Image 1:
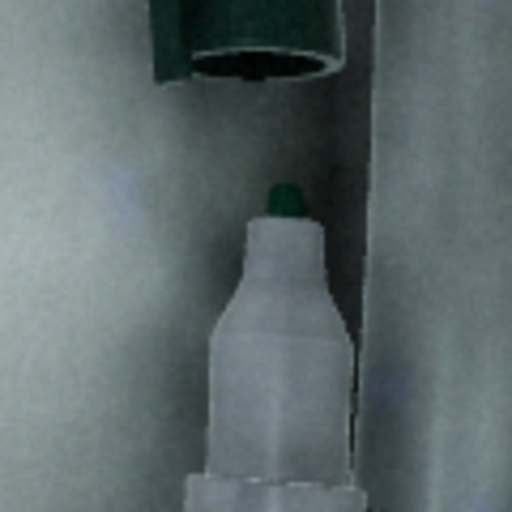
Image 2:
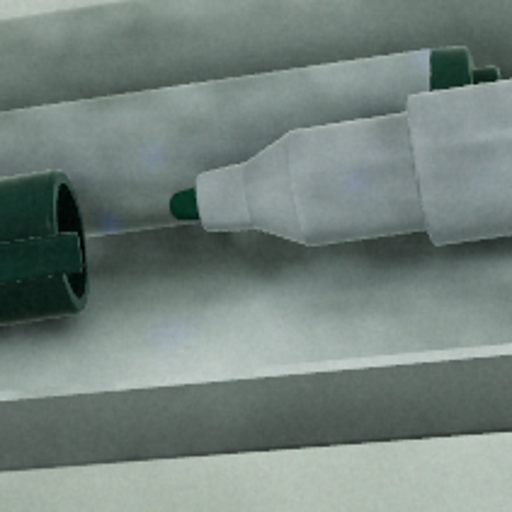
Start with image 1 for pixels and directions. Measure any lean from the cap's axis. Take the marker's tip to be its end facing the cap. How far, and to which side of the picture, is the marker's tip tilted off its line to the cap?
4° to the right
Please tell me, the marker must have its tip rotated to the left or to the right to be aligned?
To the left.
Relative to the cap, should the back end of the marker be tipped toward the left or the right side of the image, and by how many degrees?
Toward the right side, 4 degrees
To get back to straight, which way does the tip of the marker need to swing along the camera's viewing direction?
Toward the camera
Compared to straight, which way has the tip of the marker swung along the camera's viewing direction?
Away from the camera
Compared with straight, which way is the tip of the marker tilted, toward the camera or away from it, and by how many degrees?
Away from the camera, 4°
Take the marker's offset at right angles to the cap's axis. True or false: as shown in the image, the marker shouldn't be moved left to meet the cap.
False
